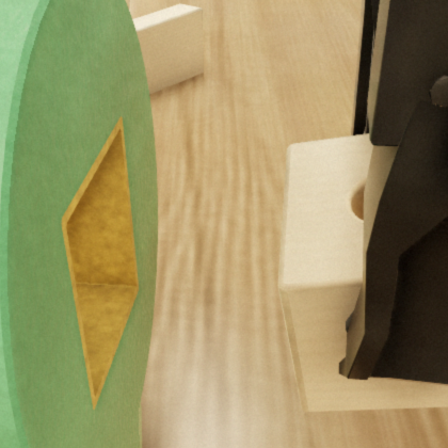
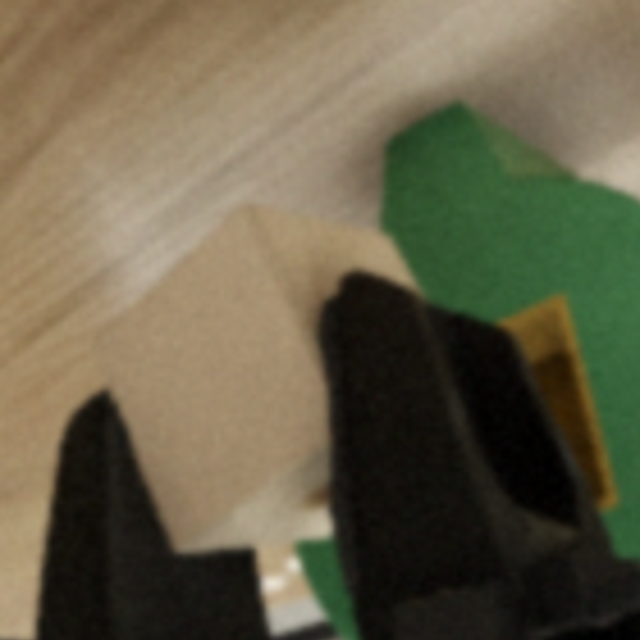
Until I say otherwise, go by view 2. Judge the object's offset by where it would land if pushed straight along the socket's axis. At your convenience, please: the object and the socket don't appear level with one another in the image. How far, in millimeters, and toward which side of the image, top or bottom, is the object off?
Toward the top, 1.7 mm
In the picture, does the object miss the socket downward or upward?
It misses upward in the picture.
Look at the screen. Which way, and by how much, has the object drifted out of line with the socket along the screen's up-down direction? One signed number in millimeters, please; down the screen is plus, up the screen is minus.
-1.7 mm
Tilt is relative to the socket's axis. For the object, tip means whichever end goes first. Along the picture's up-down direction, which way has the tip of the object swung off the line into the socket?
Upward
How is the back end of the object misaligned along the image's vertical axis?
Tilted down
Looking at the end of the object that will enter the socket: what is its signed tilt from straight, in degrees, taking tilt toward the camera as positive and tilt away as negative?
-5°
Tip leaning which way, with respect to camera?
Away from the camera.
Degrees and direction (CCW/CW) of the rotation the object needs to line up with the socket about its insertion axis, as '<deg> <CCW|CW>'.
13 CW
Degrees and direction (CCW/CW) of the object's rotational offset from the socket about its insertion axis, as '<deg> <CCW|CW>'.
13 CCW
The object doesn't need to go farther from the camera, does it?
No, it doesn't.
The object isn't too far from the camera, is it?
Yes, it is.
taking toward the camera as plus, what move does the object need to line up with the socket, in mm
+2.2 mm
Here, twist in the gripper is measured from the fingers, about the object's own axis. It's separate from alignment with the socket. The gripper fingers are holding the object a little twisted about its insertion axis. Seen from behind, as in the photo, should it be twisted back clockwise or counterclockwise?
Clockwise
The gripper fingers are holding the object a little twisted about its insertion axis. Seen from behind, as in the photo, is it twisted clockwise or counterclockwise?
Counterclockwise
